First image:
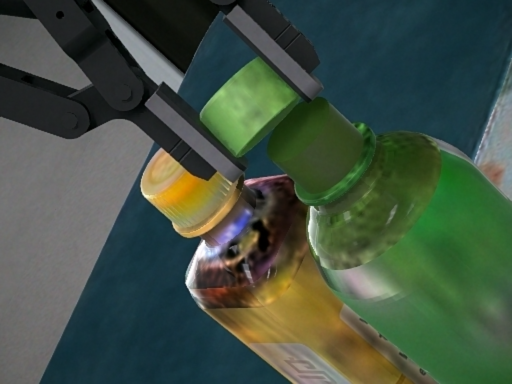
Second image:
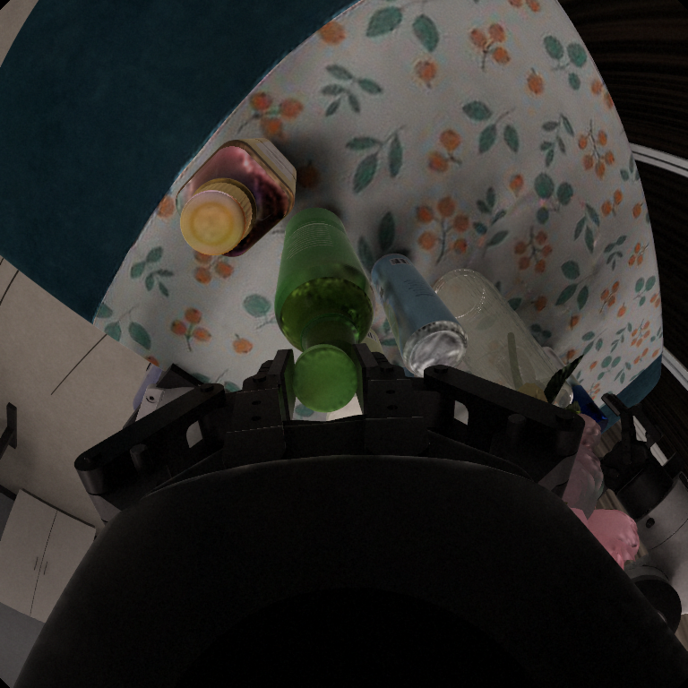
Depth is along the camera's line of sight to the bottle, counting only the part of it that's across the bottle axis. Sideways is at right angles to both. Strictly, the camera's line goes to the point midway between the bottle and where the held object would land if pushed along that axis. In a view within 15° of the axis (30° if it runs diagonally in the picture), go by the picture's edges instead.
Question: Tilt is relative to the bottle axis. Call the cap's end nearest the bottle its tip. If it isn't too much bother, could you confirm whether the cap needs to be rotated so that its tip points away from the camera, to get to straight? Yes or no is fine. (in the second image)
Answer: No
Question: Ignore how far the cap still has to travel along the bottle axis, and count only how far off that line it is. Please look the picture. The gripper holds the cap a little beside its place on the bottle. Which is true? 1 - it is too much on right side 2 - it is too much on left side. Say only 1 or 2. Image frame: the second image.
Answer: 2
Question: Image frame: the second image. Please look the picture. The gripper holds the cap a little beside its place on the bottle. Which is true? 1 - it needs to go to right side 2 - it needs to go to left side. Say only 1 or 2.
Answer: 1
